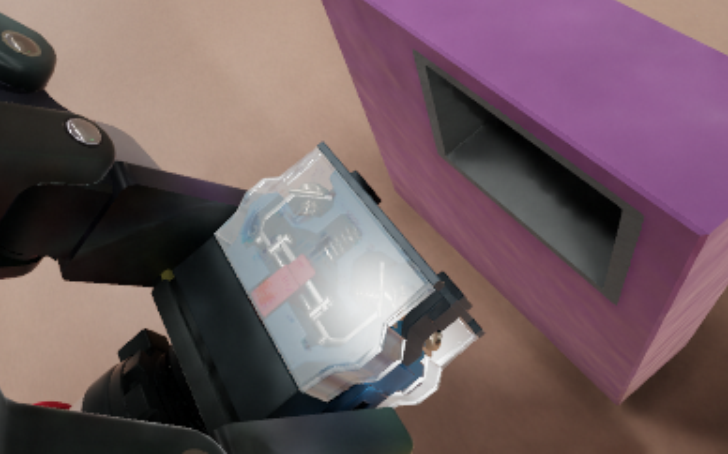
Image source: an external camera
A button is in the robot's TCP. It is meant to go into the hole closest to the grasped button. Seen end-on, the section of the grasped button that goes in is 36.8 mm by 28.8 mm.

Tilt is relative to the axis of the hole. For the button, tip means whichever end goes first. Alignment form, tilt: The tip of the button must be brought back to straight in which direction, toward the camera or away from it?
The tip must be brought back 9° away from the camera.

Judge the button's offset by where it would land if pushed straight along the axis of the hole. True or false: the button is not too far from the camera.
False

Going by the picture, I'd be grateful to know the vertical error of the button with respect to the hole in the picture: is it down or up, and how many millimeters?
Up, 3.9 mm
